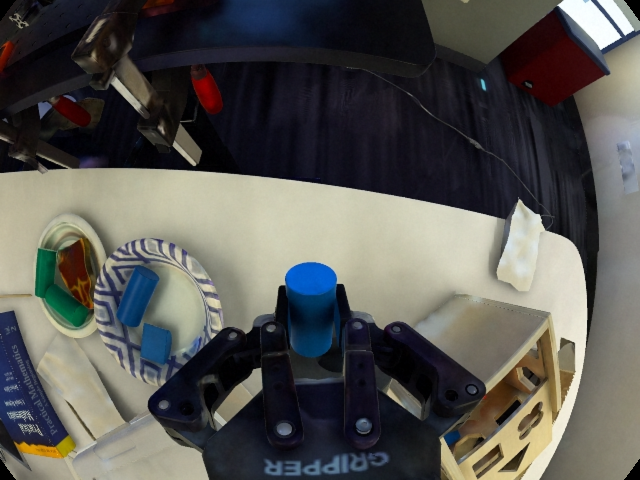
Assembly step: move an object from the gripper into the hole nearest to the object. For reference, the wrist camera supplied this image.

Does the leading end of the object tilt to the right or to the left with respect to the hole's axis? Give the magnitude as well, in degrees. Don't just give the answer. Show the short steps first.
Leading end at (311, 340)
50 mm back along its center line: (310, 289)
If it were straight, that would be at (309, 285)
The difference has a component of 1.7 px to the right
At about 1.69 px/mm, that's 1.7 / 1.69 = 1.0 mm
Its rear end leans asin(1.0 / 50) = 1° that way, so its leading end points to the left
Answer: 1 deg left
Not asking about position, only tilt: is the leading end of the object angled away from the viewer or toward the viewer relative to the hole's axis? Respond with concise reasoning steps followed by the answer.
Leading end at (311, 340)
50 mm back along its center line: (310, 289)
If it were straight, that would be at (309, 285)
The difference has a component of 4.2 px toward the viewer
At about 1.03 px/mm, that's 4.2 / 1.03 = 4.1 mm
Its rear end leans asin(4.1 / 50) = 5° that way, so its leading end points away from the viewer
Answer: away
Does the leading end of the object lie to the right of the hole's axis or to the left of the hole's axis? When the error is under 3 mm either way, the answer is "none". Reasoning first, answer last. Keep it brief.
Leading end at (311, 340), hole at (338, 354)
Gap along the axis ≈ 16.5 mm
Pushed straight in, it lands at (311, 354)
Its miss has a component of 26.6 px to the left
Scale that way ≈ 1.33 px/mm
Offset = 26.6 / 1.33 = 20.0 mm
Answer: left
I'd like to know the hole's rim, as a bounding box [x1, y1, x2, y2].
[315, 337, 361, 372]
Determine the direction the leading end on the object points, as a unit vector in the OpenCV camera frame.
[-0.02, 0.85, 0.53]
